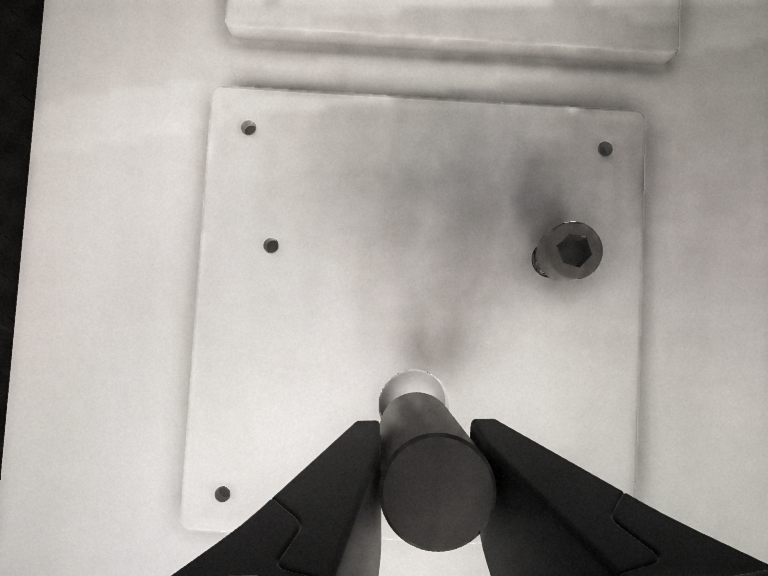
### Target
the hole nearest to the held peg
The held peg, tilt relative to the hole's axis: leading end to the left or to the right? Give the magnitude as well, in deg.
right, 1 degree
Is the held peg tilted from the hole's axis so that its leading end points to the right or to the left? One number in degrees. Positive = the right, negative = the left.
1
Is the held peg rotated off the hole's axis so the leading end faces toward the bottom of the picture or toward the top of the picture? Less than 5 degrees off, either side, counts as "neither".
neither
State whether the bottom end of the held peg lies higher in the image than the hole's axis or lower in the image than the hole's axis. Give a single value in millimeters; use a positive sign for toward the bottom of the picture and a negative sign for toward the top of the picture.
3.0
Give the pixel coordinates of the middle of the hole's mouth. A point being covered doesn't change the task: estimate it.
(414, 405)
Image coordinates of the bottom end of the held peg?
(416, 429)
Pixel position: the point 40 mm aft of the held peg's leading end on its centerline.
(432, 475)
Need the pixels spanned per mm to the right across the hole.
4.1
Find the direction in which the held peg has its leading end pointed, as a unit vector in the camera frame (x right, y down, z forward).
[-0.01, 0.06, 1.00]
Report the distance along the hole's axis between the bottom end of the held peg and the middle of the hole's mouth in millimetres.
Can't tell exactly from nearly end-on: roughly 4 to 20 mm. A side view would settle it.
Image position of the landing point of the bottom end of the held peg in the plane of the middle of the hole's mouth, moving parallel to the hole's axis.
(411, 417)
